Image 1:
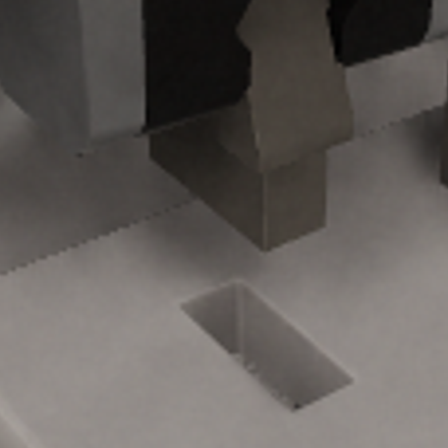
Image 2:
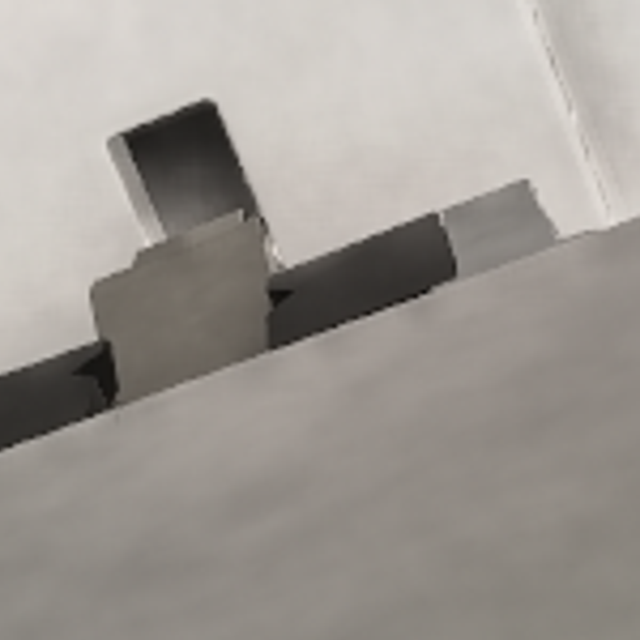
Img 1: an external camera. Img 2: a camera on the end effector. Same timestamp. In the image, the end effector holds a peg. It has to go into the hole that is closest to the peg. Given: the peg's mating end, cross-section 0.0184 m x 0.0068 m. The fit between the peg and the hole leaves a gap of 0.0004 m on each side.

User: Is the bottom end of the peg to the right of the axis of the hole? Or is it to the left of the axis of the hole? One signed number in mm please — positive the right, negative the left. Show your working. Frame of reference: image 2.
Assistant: Leading end at [249, 369], hole at [215, 255]
Gap along the axis ≈ 15.9 mm
Pushed straight in, it lands at [247, 300]
Its miss has a component of 30.7 px to the right
Scale that way ≈ 15.27 px/mm
Offset = 30.7 / 15.27 = 2.0 mm
Answer: 2.0
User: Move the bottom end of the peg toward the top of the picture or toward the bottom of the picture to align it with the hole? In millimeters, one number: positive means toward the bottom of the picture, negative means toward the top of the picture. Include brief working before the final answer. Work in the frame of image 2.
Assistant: Leading end at [249, 369], hole at [215, 255]
Gap along the axis ≈ 15.9 mm
Pushed straight in, it lands at [247, 300]
Its miss has a component of 45.2 px toward the bottom of the picture
Scale that way ≈ 14.77 px/mm
Offset = 45.2 / 14.77 = 3.1 mm
Answer: -3.1
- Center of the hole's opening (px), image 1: [264, 340]
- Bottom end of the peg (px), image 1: [235, 191]
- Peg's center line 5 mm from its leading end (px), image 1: [234, 145]
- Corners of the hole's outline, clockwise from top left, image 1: [176, 303], [239, 276], [356, 379], [292, 411]
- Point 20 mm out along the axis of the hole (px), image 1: [264, 169]
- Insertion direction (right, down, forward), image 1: [-0.07, 0.77, 0.63]
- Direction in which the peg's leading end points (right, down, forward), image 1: [-0.08, 0.77, 0.63]
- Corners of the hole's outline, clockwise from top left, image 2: [103, 141], [212, 97], [325, 366], [219, 408]
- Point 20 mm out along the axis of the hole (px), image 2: [214, 339]
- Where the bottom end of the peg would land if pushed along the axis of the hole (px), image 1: [237, 324]
